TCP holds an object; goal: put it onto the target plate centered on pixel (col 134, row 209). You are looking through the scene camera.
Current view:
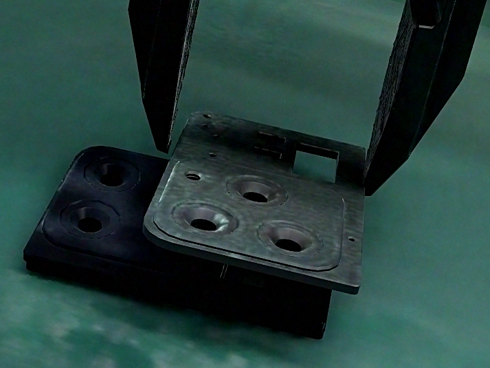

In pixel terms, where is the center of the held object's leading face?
(263, 193)

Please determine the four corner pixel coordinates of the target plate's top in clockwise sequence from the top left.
(82, 140), (235, 174), (196, 291), (21, 249)

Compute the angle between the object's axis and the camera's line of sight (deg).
62.8 degrees

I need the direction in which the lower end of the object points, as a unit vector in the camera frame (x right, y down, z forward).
[-0.18, 0.88, 0.44]

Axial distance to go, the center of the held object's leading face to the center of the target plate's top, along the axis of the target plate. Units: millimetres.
11.1 mm

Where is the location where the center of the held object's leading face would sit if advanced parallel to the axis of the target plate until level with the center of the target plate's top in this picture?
(257, 227)

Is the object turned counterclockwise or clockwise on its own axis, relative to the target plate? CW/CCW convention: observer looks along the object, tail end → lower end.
counterclockwise

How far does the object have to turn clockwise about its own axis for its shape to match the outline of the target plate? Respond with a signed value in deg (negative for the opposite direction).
1.9

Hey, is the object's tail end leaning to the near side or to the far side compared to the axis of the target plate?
far side

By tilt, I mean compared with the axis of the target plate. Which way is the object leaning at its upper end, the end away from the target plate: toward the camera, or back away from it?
Back away from it

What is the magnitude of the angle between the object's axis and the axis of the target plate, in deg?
10.2 degrees
